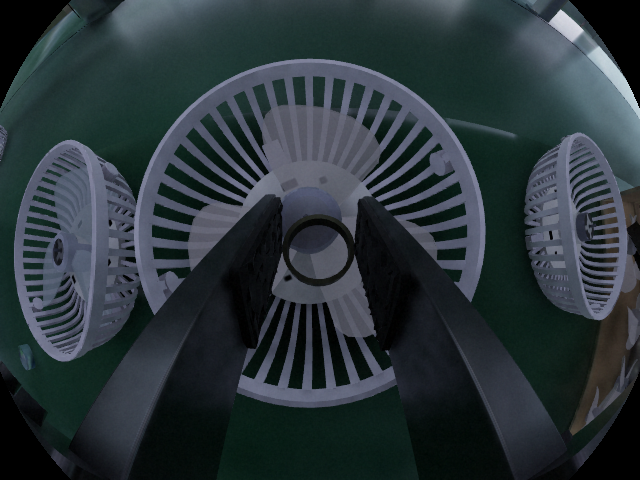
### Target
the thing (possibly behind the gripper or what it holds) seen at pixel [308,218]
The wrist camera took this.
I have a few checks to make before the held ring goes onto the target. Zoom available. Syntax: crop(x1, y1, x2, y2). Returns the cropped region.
crop(160, 80, 400, 320)
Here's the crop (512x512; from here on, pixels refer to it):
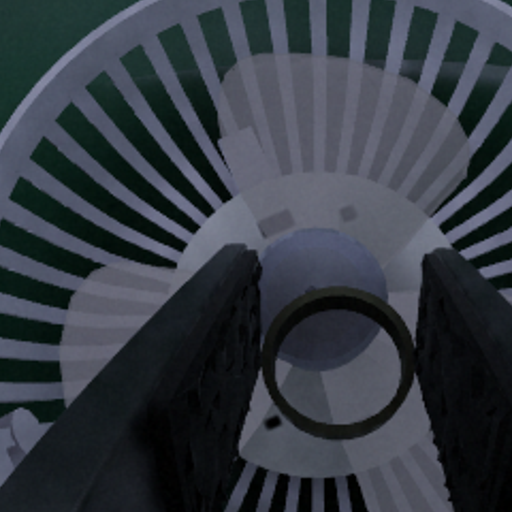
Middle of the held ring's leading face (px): (338, 368)
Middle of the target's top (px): (315, 294)
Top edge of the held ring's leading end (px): (338, 300)
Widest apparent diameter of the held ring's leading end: 145 px
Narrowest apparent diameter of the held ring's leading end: 139 px
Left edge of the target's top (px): (246, 294)
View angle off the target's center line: 10.4°

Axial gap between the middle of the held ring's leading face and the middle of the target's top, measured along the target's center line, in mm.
Can't tell exactly when looking along the axis: about 0 to 11 mm. A side view would settle it.
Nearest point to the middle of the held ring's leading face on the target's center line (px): (315, 291)
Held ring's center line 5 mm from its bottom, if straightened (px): (338, 367)
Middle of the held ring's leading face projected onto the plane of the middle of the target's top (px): (337, 368)

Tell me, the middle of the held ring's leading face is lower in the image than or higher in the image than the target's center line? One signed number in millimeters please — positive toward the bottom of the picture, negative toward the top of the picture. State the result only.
15

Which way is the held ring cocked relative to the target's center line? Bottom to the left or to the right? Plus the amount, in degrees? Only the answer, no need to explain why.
Left, 0.1°

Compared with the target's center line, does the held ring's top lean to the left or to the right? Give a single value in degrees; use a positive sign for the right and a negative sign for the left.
0.1

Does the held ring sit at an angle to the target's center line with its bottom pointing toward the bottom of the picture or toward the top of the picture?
Down

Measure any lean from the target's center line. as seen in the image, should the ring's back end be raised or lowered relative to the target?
it should be lowered.
